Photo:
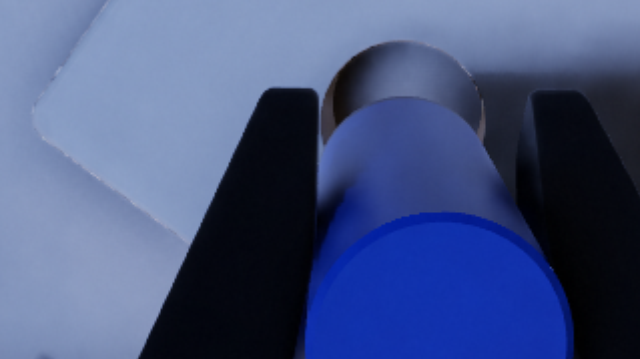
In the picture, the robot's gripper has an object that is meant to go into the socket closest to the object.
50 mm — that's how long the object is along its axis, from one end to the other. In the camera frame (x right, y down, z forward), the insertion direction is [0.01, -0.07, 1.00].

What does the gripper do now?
Tilt the object's back end 5° left, pivoting on its leading end. Shift the object 0.7 mm left and 3.3 mm toward the top of the picture. Then slide it straight in.
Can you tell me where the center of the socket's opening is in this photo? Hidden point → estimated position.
(402, 122)
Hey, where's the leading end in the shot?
(403, 181)
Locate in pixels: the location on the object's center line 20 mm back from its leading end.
(414, 229)
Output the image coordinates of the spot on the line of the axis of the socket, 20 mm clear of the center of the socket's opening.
(393, 156)
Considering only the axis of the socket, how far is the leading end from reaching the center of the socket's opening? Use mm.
Hard to tell from nearly end-on: roughly 12 to 28 mm. A side view would settle it.
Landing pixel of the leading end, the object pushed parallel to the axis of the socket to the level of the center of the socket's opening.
(409, 154)
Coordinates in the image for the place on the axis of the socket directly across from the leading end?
(396, 145)
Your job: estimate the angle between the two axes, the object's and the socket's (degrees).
5
